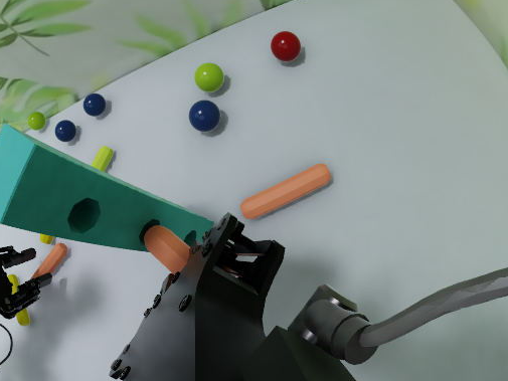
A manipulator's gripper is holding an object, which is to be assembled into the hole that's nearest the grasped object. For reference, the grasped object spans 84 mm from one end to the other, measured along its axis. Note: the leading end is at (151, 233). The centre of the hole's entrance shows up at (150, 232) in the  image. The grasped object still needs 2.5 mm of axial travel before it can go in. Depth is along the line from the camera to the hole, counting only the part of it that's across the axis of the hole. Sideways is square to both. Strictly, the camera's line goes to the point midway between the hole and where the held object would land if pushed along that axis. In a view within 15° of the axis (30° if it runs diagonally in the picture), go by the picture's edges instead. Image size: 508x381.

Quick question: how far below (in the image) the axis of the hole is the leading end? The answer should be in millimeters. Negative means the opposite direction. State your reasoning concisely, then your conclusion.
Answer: Leading end at (151, 233), hole at (150, 232)
Gap along the axis ≈ 2.5 mm
Pushed straight in, it lands at (148, 231)
Its miss has a component of 0.2 px up in the image
Scale that way ≈ 1.45 px/mm
Offset = 0.2 / 1.45 = 0.1 mm
Final answer: -0.1
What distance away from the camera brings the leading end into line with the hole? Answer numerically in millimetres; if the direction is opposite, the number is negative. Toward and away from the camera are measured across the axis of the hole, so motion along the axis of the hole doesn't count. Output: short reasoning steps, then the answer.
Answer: Leading end at (151, 233), hole at (150, 232)
Gap along the axis ≈ 2.5 mm
Pushed straight in, it lands at (148, 231)
Its miss has a component of 1.6 px closer to the camera
Scale that way ≈ 0.8 px/mm
Offset = 1.6 / 0.8 = 2.0 mm
Final answer: 2.0
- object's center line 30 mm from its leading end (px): (182, 261)
